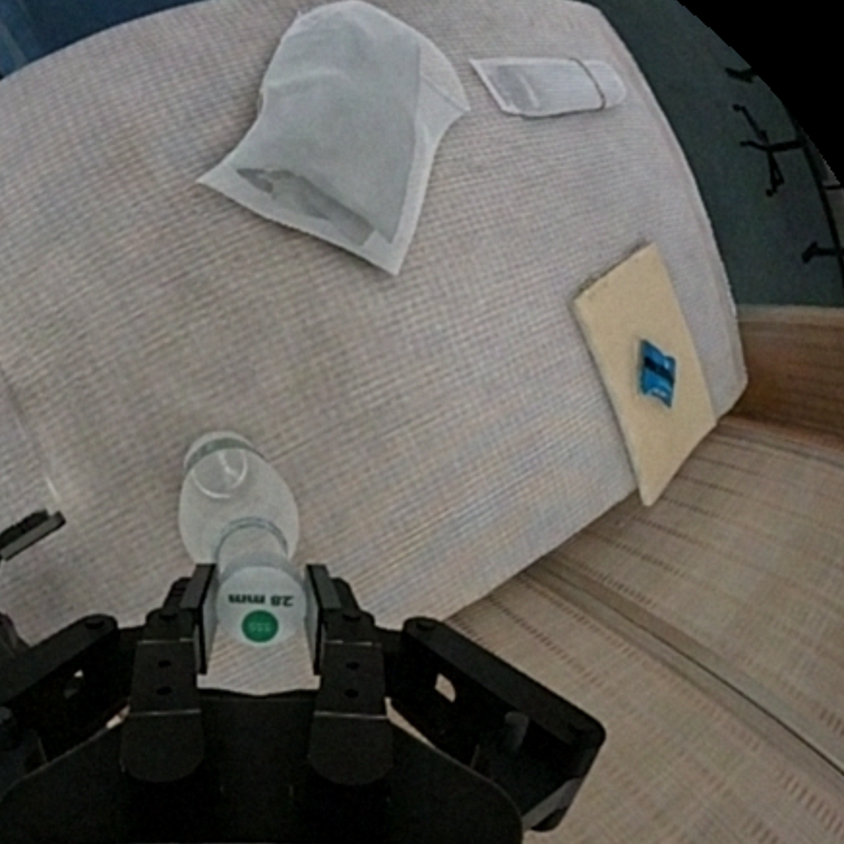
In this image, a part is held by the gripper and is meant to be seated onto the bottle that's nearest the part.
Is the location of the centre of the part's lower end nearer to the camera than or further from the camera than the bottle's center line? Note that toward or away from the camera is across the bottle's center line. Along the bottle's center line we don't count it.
Further
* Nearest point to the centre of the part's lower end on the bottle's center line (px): [260, 585]
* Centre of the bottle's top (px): [254, 569]
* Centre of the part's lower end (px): [260, 591]
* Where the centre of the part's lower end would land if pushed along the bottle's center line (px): [254, 575]
